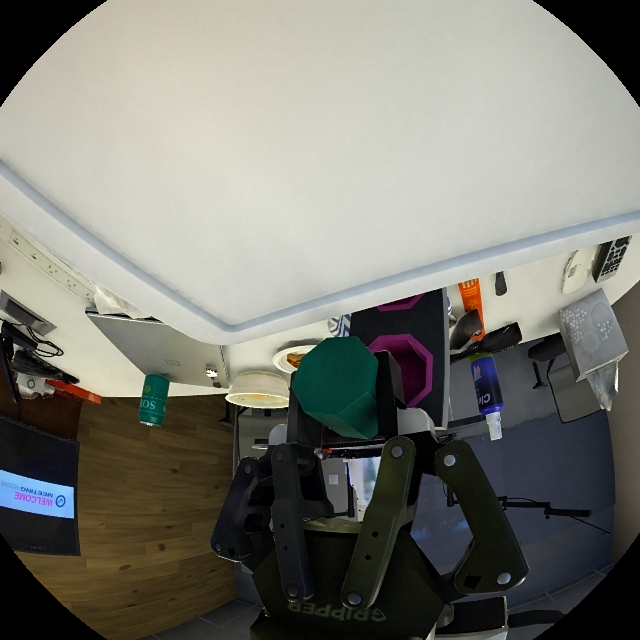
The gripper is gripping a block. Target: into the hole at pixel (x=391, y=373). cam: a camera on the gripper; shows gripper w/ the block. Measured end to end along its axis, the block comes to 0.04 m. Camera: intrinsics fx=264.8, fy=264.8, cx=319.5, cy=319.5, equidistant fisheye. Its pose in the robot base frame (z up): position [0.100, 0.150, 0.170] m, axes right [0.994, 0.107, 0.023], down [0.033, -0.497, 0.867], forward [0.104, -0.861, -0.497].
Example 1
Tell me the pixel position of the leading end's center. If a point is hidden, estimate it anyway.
(363, 405)
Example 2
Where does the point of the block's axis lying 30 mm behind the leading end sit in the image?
(340, 382)
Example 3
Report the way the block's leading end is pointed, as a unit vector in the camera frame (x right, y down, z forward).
[0.47, 0.60, 0.65]
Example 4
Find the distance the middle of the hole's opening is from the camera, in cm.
15.6 cm
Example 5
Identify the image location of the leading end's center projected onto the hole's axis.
(386, 368)
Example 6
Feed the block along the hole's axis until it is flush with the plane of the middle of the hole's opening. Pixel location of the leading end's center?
(369, 407)
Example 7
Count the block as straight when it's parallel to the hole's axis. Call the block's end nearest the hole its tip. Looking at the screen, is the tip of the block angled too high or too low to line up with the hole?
Too low
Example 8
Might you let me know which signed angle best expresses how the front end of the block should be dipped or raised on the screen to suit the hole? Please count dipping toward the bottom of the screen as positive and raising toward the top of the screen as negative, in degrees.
-11.9°
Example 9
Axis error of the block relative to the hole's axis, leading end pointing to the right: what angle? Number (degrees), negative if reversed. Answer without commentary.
-1.9
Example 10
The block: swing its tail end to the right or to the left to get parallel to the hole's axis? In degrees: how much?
left, 1.9 degrees
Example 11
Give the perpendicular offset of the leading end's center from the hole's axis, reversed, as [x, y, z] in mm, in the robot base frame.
[12.2, 9.1, -18.0]
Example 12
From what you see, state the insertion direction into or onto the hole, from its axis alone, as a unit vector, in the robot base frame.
[0.60, -0.80, 0.00]
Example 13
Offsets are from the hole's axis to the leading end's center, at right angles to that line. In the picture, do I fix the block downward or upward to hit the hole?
Fix it upward in the picture.
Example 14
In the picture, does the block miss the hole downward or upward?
It misses downward in the picture.
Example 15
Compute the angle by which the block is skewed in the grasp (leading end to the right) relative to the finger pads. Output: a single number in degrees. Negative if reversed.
-2.4
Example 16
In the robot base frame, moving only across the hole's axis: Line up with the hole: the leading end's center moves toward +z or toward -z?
-z
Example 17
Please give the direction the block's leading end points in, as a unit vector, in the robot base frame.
[0.55, -0.81, 0.21]
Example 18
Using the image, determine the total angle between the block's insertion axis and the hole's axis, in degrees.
12.1 degrees
